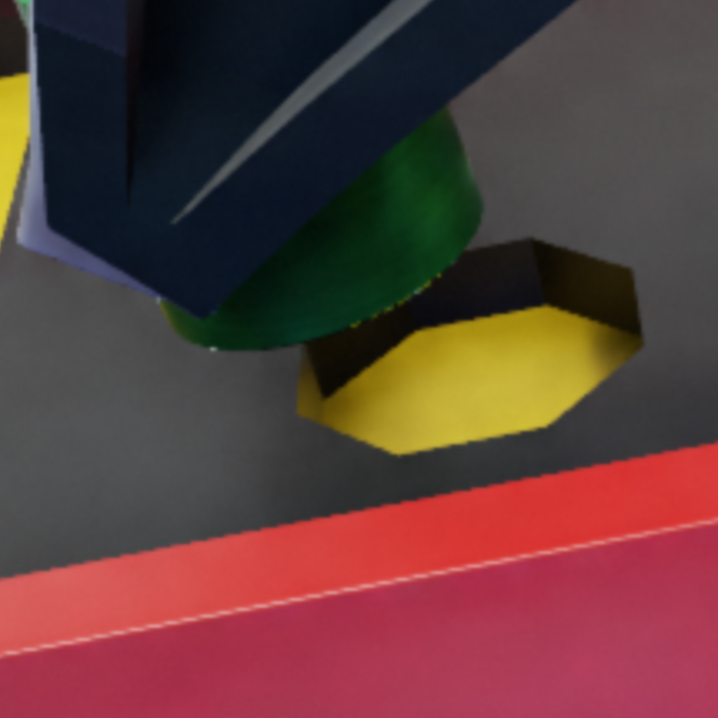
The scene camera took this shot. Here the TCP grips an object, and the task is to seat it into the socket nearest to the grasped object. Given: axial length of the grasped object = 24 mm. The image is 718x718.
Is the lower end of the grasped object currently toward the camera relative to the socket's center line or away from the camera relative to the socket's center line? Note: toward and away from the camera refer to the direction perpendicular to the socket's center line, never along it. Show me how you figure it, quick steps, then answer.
Lower end at (325, 256), socket at (467, 340)
Gap along the axis ≈ 11.3 mm
Pushed straight in, it lands at (367, 396)
Its miss has a component of 26.4 px toward the camera
Scale that way ≈ 7.84 px/mm
Offset = 26.4 / 7.84 = 3.4 mm
Answer: toward
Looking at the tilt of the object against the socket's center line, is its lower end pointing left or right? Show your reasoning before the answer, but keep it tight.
Lower end at (325, 256)
10 mm back along its center line: (268, 121)
If it were straight, that would be at (283, 121)
The difference has a component of 15.4 px left
At about 16.02 px/mm, that's 15.4 / 16.02 = 1.0 mm
Its rear end leans asin(1.0 / 10) = 6° that way, so its lower end points right
Answer: right
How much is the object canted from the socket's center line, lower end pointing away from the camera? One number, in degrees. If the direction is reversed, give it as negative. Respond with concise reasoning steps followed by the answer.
If it were straight, the object would be seen about 61° from end-on
It's seen about 65° from end-on
Its rear end leans 65 - 61 = 4° away from the camera, so its lower end points toward the camera
Answer: -4
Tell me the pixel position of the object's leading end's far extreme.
(310, 188)
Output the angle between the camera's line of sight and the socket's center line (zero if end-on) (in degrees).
58 degrees
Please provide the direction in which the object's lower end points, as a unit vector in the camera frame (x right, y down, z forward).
[0.29, 0.76, 0.58]
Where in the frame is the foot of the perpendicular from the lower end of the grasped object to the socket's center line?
(430, 201)
